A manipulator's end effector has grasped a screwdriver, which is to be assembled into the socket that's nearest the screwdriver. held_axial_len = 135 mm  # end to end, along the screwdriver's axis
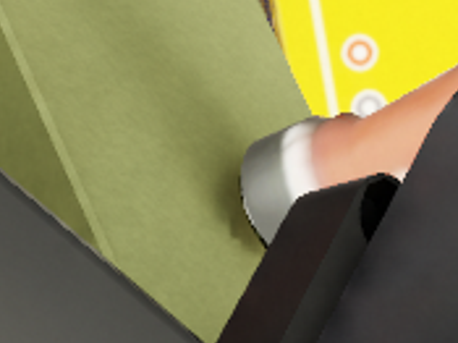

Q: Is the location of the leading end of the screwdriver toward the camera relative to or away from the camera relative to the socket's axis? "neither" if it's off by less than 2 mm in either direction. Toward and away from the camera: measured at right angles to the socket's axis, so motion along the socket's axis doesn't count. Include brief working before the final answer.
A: Leading end at (264, 205), socket at (281, 212)
Gap along the axis ≈ 2.1 mm
Pushed straight in, it lands at (251, 212)
Its miss has a component of 26.5 px toward the camera
Scale that way ≈ 4.24 px/mm
Offset = 26.5 / 4.24 = 6.2 mm
=> Toward
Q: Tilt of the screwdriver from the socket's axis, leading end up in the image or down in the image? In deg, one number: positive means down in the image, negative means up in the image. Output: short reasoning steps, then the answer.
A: Leading end at (264, 205)
20 mm back along its center line: (398, 150)
If it were straight, that would be at (397, 132)
The difference has a component of 16.8 px down in the image
At about 8.7 px/mm, that's 16.8 / 8.7 = 1.9 mm
Its back end leans asin(1.9 / 20) = 5° that way, so its leading end points up in the image
=> -5
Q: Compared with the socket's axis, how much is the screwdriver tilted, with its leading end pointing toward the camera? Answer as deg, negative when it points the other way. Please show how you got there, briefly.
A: Leading end at (264, 205)
20 mm back along its center line: (398, 150)
If it were straight, that would be at (397, 132)
The difference has a component of 5.9 px toward the camera
At about 3.73 px/mm, that's 5.9 / 3.73 = 1.6 mm
Its back end leans asin(1.6 / 20) = 5° that way, so its leading end points away from the camera
=> -5
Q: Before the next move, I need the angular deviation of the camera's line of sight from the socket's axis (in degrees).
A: 60 degrees
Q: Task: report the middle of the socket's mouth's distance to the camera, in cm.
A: 20.2 cm
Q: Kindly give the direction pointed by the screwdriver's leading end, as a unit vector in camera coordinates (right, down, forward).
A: [-0.82, 0.39, 0.42]
